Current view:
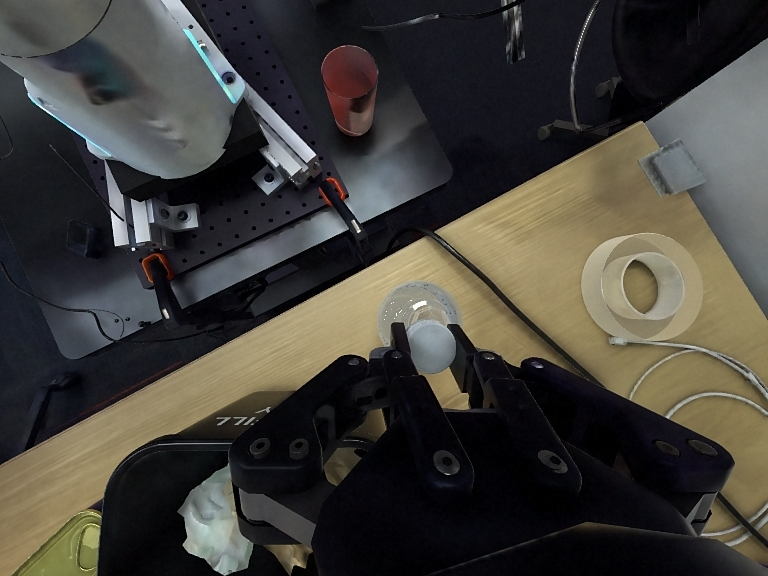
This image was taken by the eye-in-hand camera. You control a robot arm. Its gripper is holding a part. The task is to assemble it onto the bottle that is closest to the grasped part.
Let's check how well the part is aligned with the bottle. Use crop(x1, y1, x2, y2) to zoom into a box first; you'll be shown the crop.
crop(370, 280, 500, 410)
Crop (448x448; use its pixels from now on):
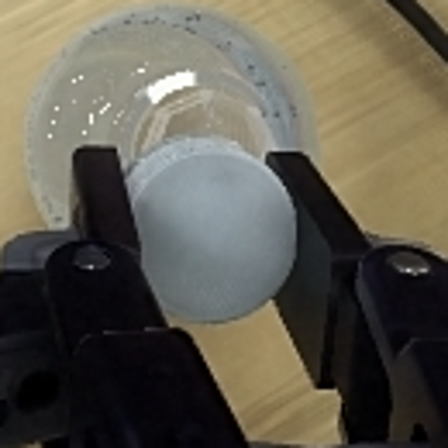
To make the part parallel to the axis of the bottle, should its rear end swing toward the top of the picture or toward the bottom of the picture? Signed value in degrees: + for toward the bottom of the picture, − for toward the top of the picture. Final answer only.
-4
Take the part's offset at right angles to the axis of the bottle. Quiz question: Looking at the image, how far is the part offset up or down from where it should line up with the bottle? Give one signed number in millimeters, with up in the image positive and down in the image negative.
-9.8 mm
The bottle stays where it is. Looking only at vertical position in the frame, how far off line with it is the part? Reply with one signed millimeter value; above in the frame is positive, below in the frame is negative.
-9.8 mm
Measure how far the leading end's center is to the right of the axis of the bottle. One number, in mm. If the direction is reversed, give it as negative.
-4.7
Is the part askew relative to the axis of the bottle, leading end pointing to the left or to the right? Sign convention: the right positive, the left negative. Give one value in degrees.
0
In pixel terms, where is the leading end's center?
(195, 220)
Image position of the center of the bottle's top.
(213, 157)
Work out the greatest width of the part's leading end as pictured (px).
176
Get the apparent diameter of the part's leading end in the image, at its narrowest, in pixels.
173
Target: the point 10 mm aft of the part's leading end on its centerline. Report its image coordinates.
(208, 233)
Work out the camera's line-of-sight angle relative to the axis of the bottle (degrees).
12
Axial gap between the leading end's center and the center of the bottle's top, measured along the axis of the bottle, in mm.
Can't tell exactly from nearly end-on: roughly 0 to 18 mm. A look from the side would help.
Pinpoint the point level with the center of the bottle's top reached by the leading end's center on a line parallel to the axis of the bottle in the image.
(186, 214)
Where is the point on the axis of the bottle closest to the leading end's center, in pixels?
(223, 160)
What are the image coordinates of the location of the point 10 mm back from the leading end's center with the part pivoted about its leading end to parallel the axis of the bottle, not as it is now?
(207, 228)
